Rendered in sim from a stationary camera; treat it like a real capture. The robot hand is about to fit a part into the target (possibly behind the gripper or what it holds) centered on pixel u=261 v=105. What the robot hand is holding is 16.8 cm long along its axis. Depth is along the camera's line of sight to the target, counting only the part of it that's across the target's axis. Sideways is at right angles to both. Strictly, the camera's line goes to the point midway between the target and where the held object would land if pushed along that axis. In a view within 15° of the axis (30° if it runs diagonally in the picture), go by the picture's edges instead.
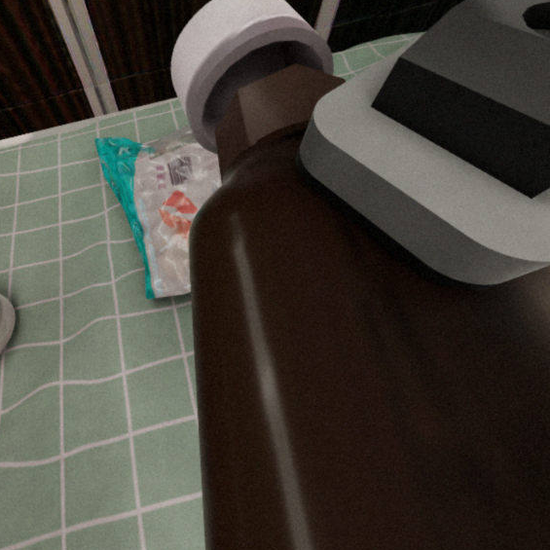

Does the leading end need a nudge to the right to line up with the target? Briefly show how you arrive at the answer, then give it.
Leading end at (278, 124), target at (261, 105)
Gap along the axis ≈ 8.8 mm
Pushed straight in, it lands at (263, 102)
Its miss has a component of 3.8 px to the right
Scale that way ≈ 4.33 px/mm
Offset = 3.8 / 4.33 = 0.9 mm
=> No
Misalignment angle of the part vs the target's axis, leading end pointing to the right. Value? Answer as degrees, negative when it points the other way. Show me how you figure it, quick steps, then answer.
Leading end at (278, 124)
50 mm back along its center line: (347, 353)
If it were straight, that would be at (423, 341)
The difference has a component of 70.6 px to the left
At about 7.31 px/mm, that's 70.6 / 7.31 = 9.7 mm
Its back end leans asin(9.7 / 50) = 11° that way, so its leading end points to the right
=> 11
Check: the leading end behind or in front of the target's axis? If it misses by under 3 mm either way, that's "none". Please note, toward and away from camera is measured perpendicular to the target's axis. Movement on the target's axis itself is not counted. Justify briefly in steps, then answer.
Leading end at (278, 124), target at (261, 105)
Gap along the axis ≈ 8.8 mm
Pushed straight in, it lands at (263, 102)
Its miss has a component of 1.2 px toward the viewer
Scale that way ≈ 2.71 px/mm
Offset = 1.2 / 2.71 = 0.4 mm
=> none
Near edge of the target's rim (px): (232, 63)
